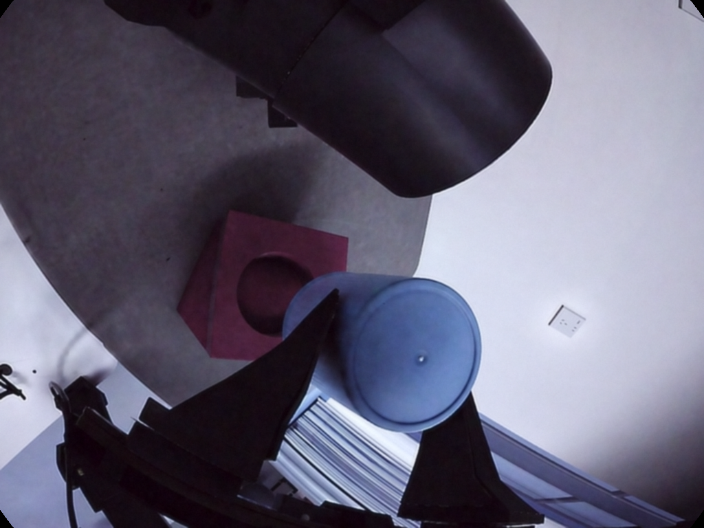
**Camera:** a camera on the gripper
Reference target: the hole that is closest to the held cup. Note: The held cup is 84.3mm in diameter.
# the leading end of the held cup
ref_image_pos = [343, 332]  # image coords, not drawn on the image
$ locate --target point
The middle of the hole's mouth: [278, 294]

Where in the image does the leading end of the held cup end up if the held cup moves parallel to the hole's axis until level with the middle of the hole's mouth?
[288, 325]

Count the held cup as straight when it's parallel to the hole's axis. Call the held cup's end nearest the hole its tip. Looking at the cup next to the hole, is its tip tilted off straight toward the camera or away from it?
Its tip is tilted off away from the camera.

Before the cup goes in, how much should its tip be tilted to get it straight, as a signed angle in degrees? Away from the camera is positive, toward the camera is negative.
-17°

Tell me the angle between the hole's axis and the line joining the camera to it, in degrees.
19°

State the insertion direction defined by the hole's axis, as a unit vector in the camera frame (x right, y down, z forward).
[-0.55, 0.13, 0.83]

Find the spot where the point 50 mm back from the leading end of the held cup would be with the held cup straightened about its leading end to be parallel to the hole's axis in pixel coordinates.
[391, 338]

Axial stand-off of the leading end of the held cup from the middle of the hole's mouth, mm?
Can't tell exactly from this far: about 82 to 113 mm. A closer look would help.

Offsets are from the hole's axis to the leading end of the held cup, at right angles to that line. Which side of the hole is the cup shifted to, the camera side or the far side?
The far side, 10.4 mm.

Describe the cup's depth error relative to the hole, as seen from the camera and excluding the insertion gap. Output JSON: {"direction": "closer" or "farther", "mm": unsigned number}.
{"direction": "farther", "mm": 10.4}

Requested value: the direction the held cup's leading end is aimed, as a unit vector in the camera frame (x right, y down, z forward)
[-0.27, 0.14, 0.95]
